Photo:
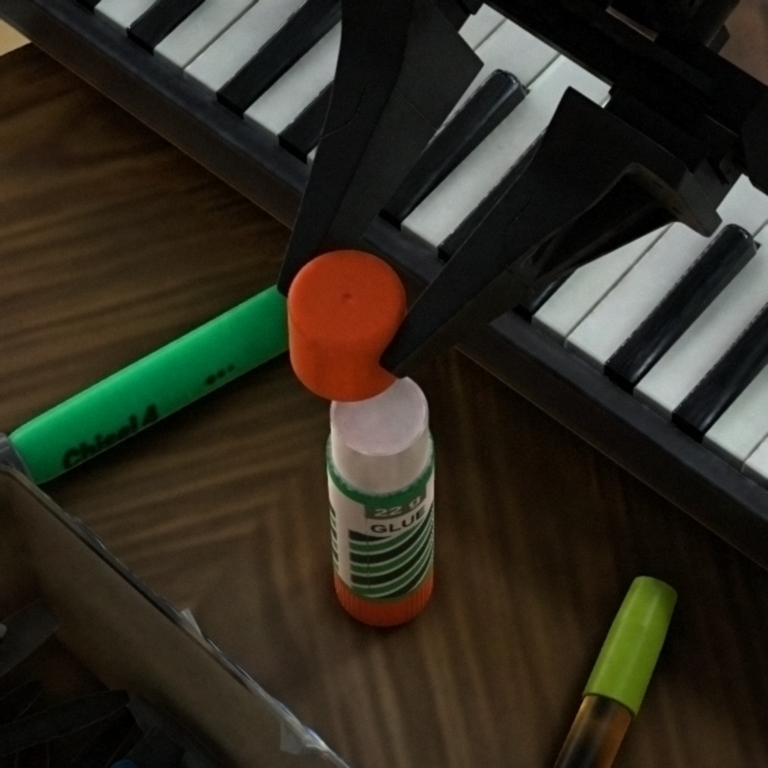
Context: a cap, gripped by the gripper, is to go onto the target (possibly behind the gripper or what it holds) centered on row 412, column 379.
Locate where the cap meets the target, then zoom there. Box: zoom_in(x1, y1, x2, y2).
zoom_in(210, 250, 520, 560)
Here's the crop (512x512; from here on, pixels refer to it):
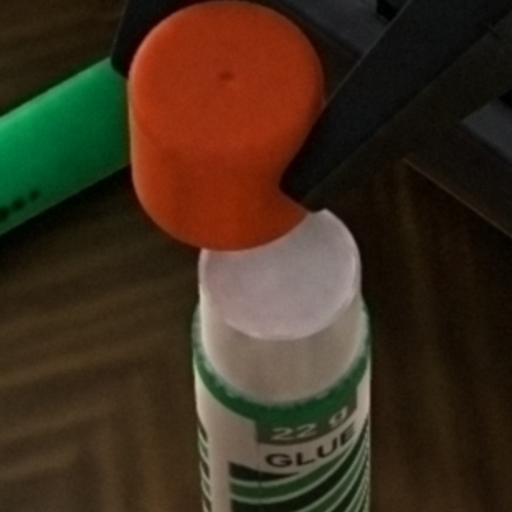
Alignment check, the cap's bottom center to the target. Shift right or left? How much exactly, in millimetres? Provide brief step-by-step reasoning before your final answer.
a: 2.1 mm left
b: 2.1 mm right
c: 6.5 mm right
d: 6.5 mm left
Bottom at (228, 167), target at (279, 267)
Gap along the axis ≈ 34.5 mm
Pushed straight on, it lands at (233, 285)
Its miss has a component of 46.3 px left
Scale that way ≈ 7.11 px/mm
Offset = 46.3 / 7.11 = 6.5 mm
Answer: c
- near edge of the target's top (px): (282, 341)
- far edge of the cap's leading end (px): (225, 84)
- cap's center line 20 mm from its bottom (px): (226, 91)
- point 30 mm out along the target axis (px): (276, 164)
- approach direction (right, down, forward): [0.01, 0.47, 0.88]
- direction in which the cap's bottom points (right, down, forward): [0.01, 0.48, 0.88]
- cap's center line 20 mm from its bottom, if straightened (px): (225, 93)
